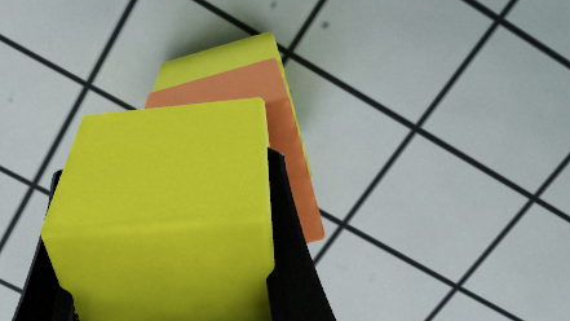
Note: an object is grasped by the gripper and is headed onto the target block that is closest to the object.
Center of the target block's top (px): [232, 192]
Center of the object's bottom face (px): [186, 178]
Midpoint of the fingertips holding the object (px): [176, 176]
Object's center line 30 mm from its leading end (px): [173, 287]
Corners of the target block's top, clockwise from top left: [131, 140], [289, 96], [327, 241], [181, 277]
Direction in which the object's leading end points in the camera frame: [0.05, -0.59, 0.81]
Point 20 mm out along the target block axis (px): [233, 238]
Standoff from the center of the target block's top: 6.6 mm
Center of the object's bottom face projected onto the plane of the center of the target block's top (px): [187, 165]
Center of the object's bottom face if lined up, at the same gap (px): [232, 206]

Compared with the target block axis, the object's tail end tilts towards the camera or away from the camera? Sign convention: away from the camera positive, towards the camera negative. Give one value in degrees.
13

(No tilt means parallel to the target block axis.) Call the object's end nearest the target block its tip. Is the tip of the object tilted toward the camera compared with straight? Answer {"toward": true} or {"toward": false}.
{"toward": true}

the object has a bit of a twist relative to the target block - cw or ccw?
cw

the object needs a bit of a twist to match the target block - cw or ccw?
ccw

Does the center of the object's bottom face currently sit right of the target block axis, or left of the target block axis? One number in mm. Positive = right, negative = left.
-9.6

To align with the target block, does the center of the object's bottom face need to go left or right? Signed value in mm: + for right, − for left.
9.6

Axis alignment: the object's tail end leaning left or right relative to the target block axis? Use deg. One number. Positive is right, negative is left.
-1

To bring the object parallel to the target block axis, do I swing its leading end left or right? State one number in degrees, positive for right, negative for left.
-1

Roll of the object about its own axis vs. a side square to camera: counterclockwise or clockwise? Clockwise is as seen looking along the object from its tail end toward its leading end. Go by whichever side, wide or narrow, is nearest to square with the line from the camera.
Counterclockwise

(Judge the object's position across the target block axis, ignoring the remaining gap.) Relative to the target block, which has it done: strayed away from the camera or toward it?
toward
